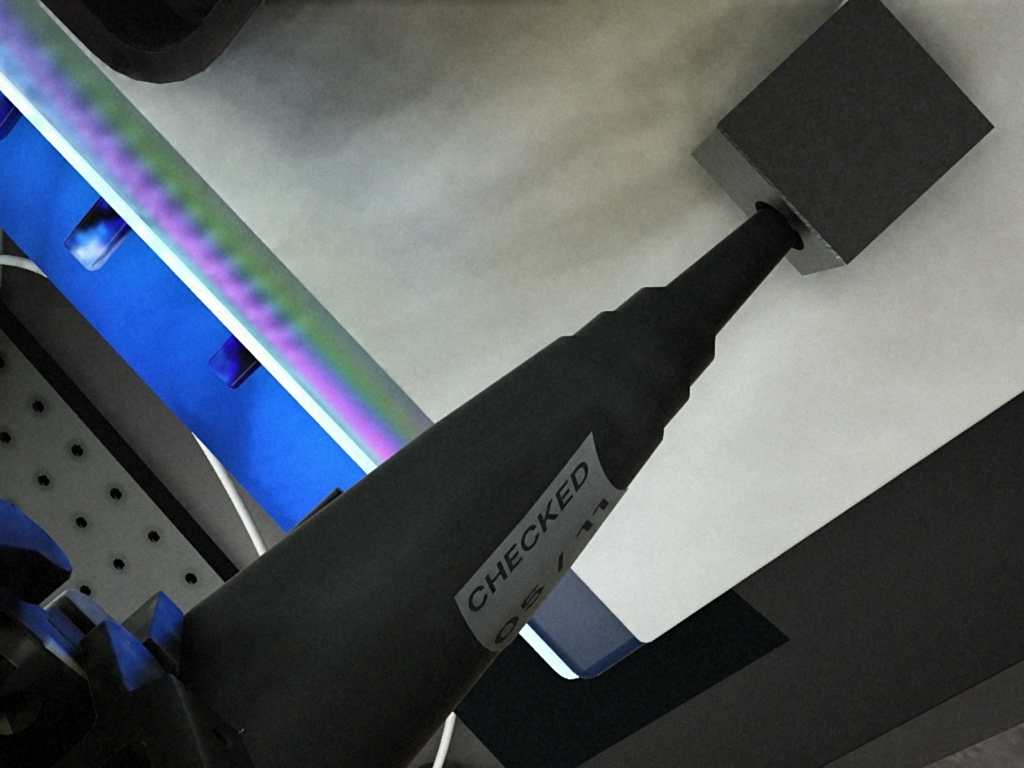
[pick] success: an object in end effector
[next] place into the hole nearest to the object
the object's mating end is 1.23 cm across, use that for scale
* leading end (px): [775, 228]
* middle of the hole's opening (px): [779, 225]
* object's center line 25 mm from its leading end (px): [691, 309]
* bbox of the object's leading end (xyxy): [756, 208, 796, 247]
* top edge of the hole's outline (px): [756, 201]
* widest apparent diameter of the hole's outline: 66 px
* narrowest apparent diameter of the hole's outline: 20 px
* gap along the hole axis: 1 mm
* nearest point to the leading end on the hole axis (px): [774, 230]
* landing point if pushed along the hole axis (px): [780, 223]
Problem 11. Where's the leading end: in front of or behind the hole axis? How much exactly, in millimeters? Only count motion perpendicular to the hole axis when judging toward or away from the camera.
2 mm in front
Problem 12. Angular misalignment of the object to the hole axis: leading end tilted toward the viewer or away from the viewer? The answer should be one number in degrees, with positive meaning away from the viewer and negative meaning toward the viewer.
+12
